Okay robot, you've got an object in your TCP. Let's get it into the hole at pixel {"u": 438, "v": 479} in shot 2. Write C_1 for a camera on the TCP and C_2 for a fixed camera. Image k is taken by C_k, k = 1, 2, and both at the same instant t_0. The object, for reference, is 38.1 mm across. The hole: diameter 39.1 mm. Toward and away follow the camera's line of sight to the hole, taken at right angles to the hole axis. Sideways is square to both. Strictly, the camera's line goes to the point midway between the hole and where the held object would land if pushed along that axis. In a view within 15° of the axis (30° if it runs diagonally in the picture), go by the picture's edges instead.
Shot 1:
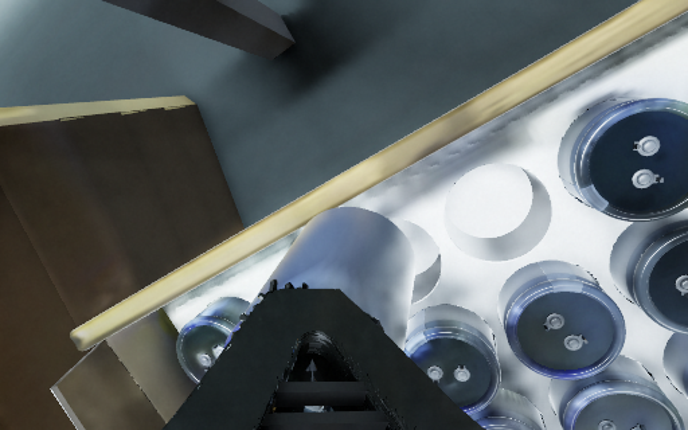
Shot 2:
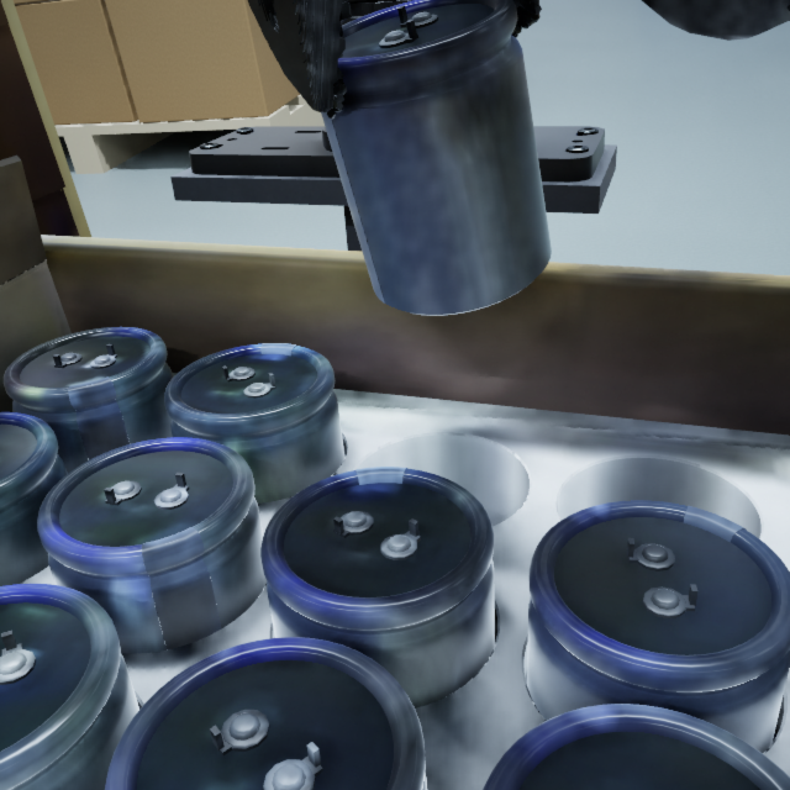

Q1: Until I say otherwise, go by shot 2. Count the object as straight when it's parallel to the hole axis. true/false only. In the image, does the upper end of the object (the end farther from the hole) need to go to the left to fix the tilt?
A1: false
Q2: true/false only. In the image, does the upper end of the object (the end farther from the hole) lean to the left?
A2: true
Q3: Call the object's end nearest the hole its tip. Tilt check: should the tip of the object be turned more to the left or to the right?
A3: left
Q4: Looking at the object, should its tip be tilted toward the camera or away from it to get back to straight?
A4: toward
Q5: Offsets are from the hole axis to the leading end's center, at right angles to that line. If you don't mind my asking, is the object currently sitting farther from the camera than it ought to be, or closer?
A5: farther
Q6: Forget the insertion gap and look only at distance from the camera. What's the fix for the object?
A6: Move it toward the camera.
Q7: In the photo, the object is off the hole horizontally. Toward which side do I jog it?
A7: The left side
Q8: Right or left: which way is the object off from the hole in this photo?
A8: It's off to the right.
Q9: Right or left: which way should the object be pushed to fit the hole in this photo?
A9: It should be pushed to the left.
